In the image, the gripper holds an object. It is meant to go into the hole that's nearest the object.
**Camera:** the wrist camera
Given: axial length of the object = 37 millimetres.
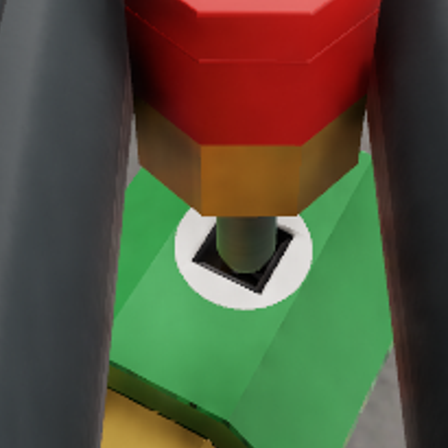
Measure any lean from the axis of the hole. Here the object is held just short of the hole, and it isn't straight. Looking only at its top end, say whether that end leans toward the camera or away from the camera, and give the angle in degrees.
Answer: Away from the camera, 4°
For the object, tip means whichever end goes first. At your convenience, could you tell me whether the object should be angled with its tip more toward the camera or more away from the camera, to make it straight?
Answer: Away
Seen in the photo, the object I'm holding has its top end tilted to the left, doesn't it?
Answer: Yes
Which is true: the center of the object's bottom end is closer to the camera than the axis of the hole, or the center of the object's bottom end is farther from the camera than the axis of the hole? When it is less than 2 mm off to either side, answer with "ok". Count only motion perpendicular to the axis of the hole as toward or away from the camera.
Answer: closer
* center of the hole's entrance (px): (244, 246)
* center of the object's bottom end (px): (245, 257)
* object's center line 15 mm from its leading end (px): (248, 147)
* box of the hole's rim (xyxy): [195, 205, 291, 289]
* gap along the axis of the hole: 7.7 mm
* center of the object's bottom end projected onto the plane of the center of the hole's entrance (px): (239, 298)
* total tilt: 5°
